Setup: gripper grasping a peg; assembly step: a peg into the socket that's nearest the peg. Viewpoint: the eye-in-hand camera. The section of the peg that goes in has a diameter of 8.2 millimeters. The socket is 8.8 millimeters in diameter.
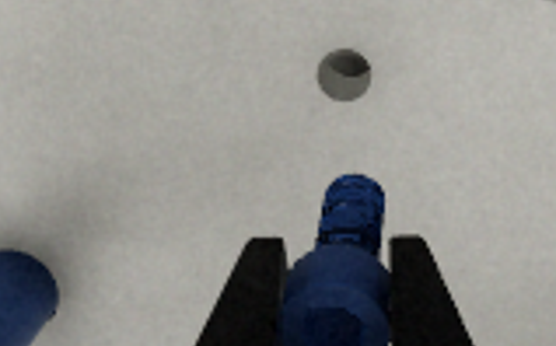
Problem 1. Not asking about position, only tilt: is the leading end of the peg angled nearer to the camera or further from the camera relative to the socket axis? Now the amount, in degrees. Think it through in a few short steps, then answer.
If it were straight, the peg would be seen about 24° from end-on
It's seen about 31° from end-on
Its tail end leans 31 - 24 = 7° further from the camera, so its leading end points nearer to the camera
=> nearer, 7°
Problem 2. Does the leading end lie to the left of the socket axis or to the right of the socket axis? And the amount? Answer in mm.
right, 5.7 mm
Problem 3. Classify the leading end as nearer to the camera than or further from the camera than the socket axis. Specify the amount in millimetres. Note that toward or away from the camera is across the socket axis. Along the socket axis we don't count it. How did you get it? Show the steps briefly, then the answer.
Leading end at (355, 197), socket at (344, 75)
Gap along the axis ≈ 35.7 mm
Pushed straight in, it lands at (371, 112)
Its miss has a component of 29.1 px further from the camera
Scale that way ≈ 5.75 px/mm
Offset = 29.1 / 5.75 = 5.1 mm
=> further, 5.1 mm
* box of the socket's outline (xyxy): [317, 49, 371, 101]
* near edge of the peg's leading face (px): (361, 171)
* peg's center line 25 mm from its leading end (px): (337, 310)
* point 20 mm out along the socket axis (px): (332, 114)
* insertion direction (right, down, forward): [0.10, -0.27, 0.96]
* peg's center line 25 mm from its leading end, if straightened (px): (338, 285)
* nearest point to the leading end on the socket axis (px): (321, 152)
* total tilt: 7°
